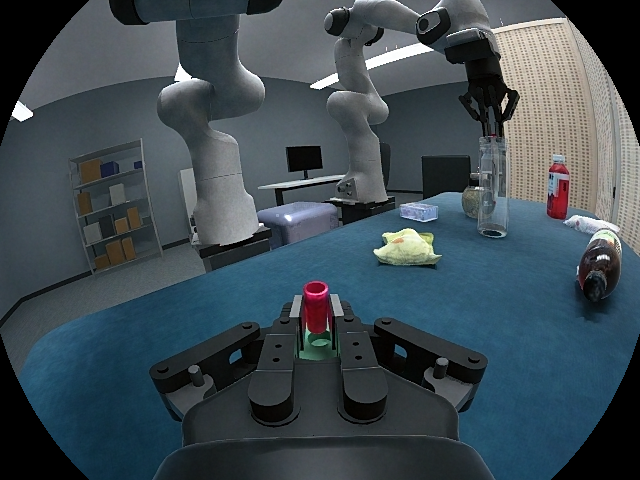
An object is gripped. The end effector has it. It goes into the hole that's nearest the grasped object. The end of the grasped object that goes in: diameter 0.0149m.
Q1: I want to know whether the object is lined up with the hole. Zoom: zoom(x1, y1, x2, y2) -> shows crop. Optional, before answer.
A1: zoom(260, 260, 380, 380)
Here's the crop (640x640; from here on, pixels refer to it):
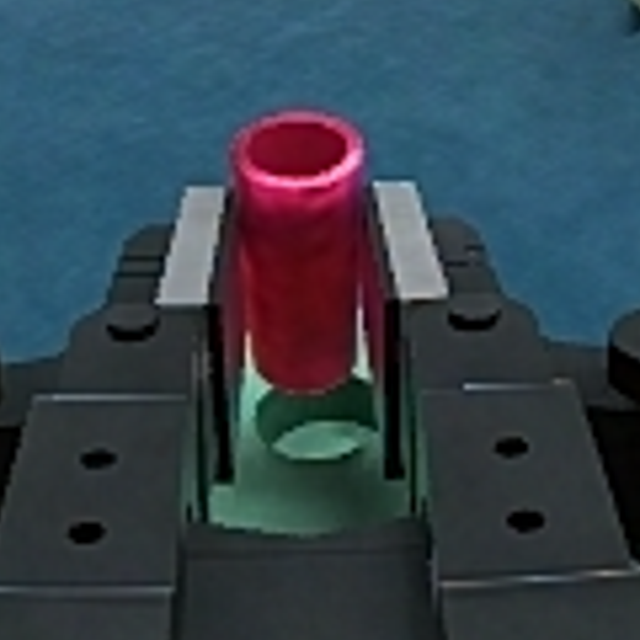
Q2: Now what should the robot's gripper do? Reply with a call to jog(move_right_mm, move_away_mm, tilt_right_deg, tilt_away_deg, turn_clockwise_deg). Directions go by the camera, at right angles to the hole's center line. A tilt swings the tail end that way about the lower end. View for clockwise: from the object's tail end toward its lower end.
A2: jog(0.9, 4.1, -4, 6, 0)
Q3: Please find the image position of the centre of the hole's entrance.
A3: (319, 413)
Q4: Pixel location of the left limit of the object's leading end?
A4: (251, 364)
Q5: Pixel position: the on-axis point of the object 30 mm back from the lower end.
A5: (298, 185)
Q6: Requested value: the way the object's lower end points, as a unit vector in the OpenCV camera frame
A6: [0.02, 0.92, 0.38]
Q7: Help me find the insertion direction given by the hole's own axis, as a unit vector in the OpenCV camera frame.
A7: [0.11, 0.95, 0.30]
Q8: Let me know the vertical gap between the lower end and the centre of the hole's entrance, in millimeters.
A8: 13.9 mm
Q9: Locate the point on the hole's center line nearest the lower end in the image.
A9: (308, 340)
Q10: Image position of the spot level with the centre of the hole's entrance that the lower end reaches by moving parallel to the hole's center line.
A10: (315, 432)
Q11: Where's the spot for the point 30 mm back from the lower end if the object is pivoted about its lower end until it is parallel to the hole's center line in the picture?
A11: (277, 175)
